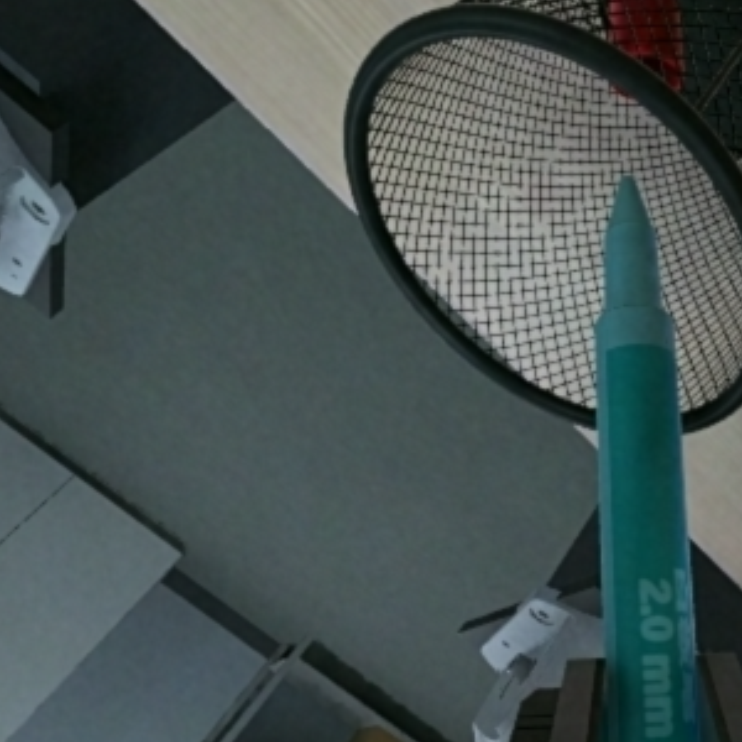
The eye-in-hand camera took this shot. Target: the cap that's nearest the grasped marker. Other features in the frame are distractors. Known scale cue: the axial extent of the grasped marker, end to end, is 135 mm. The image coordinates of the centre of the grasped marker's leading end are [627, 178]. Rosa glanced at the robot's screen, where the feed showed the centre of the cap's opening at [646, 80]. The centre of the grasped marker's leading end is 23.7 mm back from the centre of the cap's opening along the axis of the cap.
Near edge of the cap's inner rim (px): [646, 58]
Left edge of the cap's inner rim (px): [614, 81]
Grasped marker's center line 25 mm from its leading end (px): [632, 280]
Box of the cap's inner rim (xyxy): [615, 58, 678, 99]
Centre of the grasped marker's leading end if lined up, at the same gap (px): [649, 177]
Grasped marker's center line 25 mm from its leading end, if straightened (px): [630, 287]
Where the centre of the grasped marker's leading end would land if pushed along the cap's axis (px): [625, 81]
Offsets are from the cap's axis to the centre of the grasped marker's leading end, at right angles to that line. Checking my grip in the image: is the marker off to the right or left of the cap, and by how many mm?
Left, 4.8 mm
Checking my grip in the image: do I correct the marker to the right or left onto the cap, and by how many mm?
Right, 4.8 mm
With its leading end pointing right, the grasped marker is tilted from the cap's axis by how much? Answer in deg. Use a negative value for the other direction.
-1
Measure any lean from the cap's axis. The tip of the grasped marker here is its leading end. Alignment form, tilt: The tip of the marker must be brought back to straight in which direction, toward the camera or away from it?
The tip must be brought back 7° toward the camera.
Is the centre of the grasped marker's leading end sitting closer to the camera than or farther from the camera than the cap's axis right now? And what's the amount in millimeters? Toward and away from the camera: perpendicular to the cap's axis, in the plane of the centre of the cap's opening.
0.3 mm farther
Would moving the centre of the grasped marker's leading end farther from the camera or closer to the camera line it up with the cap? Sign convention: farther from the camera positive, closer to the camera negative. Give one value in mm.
-0.3
